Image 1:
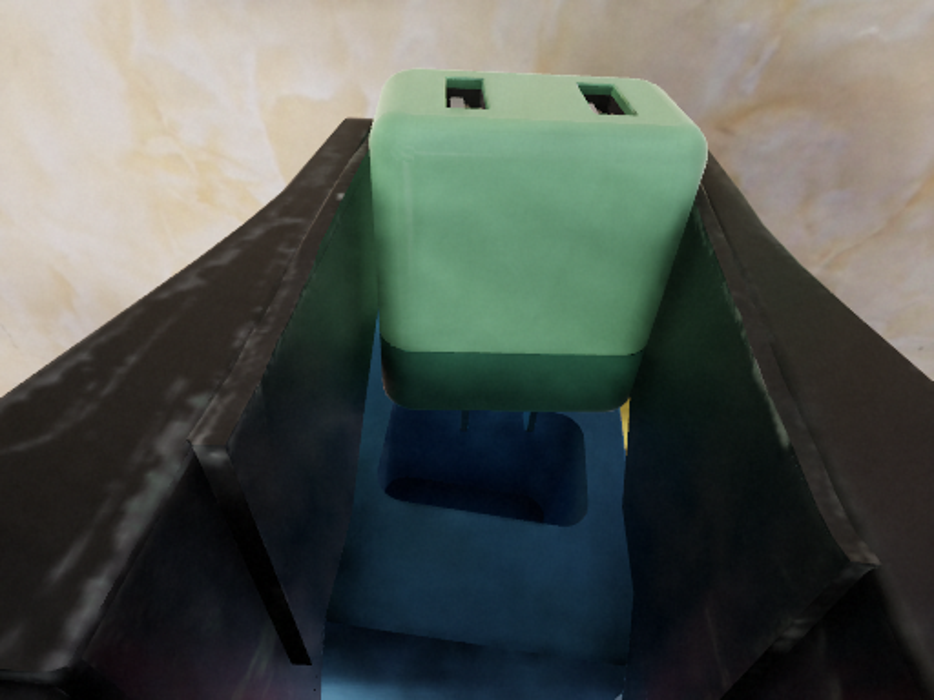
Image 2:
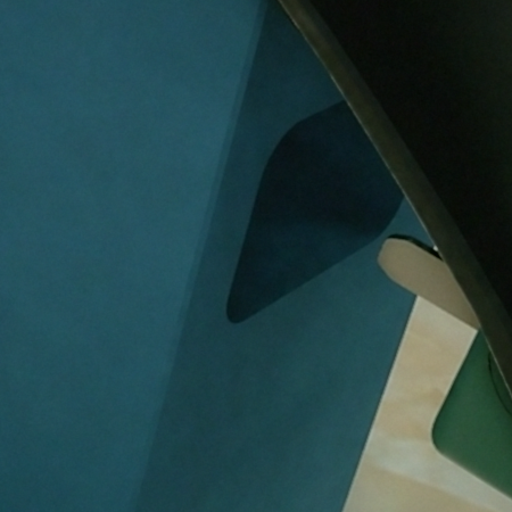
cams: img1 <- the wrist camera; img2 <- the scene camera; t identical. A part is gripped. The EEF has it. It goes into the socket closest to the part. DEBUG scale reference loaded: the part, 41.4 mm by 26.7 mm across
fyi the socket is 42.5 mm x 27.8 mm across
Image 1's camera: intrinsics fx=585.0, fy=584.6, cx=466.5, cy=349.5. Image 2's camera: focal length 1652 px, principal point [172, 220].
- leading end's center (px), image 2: [406, 223]
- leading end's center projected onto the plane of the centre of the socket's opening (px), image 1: [486, 453]
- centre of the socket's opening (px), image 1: [486, 453]
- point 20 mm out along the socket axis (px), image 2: [479, 261]
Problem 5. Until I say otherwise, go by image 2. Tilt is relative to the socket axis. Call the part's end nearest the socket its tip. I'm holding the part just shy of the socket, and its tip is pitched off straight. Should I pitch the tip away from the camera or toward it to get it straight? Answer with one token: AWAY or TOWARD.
AWAY
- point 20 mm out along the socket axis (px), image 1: [505, 392]
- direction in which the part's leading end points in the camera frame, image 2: [-0.81, -0.50, 0.30]
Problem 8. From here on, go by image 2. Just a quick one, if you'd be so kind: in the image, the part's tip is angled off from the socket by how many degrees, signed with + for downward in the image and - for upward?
-2.0°
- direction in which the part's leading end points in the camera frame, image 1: [-0.05, 0.77, 0.64]
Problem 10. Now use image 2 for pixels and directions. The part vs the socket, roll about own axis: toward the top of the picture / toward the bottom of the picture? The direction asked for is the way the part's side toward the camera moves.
down
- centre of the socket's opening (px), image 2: [340, 186]
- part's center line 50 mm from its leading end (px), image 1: [525, 183]
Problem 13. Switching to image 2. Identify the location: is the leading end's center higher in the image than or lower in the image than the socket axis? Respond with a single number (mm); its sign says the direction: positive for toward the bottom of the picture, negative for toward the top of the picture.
0.1
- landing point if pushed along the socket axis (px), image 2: [339, 187]
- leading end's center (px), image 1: [495, 425]
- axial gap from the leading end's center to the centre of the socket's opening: 9.8 mm
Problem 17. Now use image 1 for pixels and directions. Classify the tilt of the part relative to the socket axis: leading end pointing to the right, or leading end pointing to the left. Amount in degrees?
right, 6.9 degrees
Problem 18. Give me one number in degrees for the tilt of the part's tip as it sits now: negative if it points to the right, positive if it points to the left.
-6.9°
